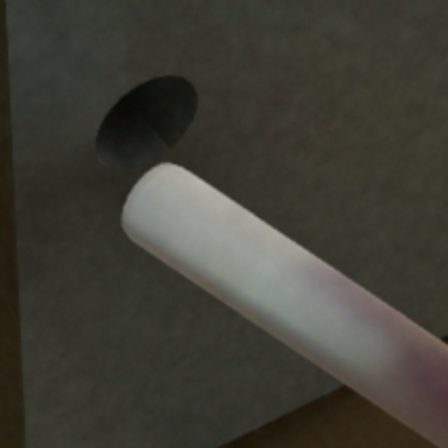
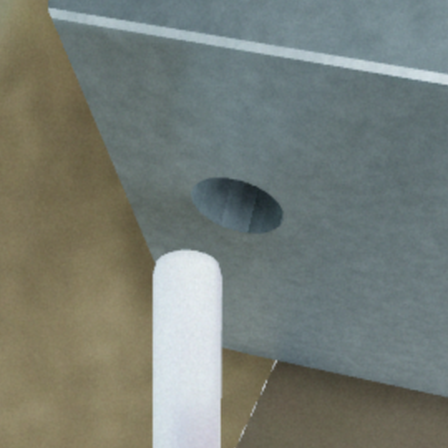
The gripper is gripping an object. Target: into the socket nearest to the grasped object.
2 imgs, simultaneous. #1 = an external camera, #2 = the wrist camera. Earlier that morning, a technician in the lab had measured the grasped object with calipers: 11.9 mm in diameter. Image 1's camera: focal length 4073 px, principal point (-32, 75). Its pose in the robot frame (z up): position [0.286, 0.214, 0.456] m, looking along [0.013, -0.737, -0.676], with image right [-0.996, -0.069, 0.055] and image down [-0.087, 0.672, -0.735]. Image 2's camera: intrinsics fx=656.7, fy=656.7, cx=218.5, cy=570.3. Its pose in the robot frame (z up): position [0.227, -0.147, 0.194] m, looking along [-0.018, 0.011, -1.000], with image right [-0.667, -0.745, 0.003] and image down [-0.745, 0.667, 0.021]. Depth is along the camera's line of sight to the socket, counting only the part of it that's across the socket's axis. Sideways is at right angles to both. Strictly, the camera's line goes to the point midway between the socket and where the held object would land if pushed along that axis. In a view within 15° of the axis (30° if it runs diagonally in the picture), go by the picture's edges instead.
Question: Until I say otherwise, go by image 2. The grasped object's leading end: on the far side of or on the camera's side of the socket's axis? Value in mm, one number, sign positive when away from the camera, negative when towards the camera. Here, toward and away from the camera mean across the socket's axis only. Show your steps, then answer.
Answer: Image 2: leading end at (187, 262), socket at (237, 207)
Image 1: leading end at (146, 196), socket at (146, 123)
Let g be the gap along the axis, d the offset away from image 2's camera, and s the offset to the right in image 2
s ≈ -6.1 mm
In image 2 it looks 10.4 mm out along the axis: 0.89 g + 0.46 d + 0.01 s = 10.4
In image 1 it looks -6.4 mm across the axis (right is positive): -0.64 d + 0.77 s = -6.4
Solving: g = 10.4 mm, d = 2.7 mm
=> 2.7
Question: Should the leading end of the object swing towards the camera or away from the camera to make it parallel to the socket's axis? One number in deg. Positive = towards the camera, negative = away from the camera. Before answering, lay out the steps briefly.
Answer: If it were straight, the object would be seen about 67° from end-on
It's seen about 62° from end-on
Its back end leans 67 - 62 = 5° towards the camera, so its leading end points away from the camera
=> 5
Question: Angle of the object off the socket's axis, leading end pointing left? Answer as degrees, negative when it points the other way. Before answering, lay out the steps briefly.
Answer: Leading end at (187, 262)
20 mm back along its center line: (186, 374)
If it were straight, that would be at (160, 373)
The difference has a component of 26.5 px right
At about 5.77 px/mm, that's 26.5 / 5.77 = 4.6 mm
Its back end leans asin(4.6 / 20) = 13° that way, so its leading end points left
=> 13
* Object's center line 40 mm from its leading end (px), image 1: (370, 347)
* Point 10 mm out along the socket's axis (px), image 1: (186, 168)
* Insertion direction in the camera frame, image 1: [-0.50, -0.61, 0.62]
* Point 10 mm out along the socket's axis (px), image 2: (223, 264)
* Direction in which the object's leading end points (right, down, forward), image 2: [0.00, -1.00, 0.04]
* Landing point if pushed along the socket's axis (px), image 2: (201, 204)
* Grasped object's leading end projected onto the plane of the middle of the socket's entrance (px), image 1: (105, 148)
